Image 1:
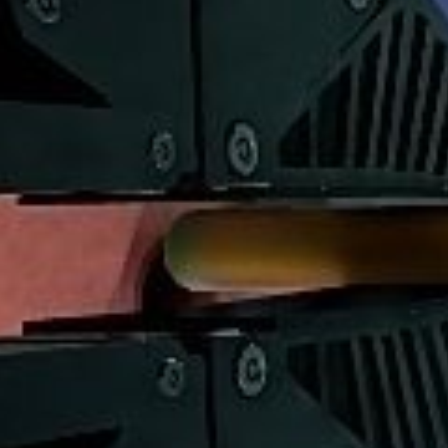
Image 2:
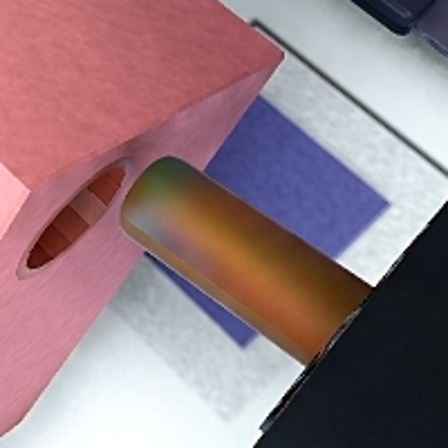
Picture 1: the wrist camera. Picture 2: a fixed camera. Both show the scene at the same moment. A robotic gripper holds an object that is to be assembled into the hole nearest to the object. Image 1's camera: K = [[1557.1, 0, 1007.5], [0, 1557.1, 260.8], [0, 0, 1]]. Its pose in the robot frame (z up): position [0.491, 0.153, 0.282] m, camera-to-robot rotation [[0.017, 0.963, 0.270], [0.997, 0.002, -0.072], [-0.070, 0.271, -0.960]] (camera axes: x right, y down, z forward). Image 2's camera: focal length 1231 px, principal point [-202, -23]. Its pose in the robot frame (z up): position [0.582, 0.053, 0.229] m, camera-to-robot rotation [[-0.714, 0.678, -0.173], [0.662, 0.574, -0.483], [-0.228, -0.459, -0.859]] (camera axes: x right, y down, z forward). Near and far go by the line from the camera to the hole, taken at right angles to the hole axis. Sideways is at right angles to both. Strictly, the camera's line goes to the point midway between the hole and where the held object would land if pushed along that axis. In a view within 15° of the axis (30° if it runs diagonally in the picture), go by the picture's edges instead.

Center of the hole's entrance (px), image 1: [177, 300]
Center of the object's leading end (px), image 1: [186, 250]
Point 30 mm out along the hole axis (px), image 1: [385, 310]
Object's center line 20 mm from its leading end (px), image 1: [316, 247]
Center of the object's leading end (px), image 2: [142, 188]
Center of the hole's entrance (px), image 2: [76, 218]
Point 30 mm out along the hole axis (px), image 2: [282, 414]
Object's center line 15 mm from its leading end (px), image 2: [253, 267]
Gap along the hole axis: 3.1 mm
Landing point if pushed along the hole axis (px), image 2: [122, 171]
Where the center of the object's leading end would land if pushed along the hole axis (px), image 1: [165, 249]

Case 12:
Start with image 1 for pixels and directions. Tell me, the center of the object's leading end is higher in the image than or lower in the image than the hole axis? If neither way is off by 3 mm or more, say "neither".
Higher

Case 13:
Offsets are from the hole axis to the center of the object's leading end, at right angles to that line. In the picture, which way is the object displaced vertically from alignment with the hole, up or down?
Up

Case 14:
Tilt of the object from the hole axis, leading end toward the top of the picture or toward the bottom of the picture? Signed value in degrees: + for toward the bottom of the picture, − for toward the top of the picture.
3.2

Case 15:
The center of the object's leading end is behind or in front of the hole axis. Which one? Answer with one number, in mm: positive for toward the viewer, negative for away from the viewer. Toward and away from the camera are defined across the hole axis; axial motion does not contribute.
3.6

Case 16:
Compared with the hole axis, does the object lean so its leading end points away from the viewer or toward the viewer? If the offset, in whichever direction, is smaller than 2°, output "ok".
Away

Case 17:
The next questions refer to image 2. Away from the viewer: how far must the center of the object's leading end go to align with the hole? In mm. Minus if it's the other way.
-0.4

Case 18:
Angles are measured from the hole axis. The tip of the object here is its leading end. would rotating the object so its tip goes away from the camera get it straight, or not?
no

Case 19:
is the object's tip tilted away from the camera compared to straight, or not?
yes
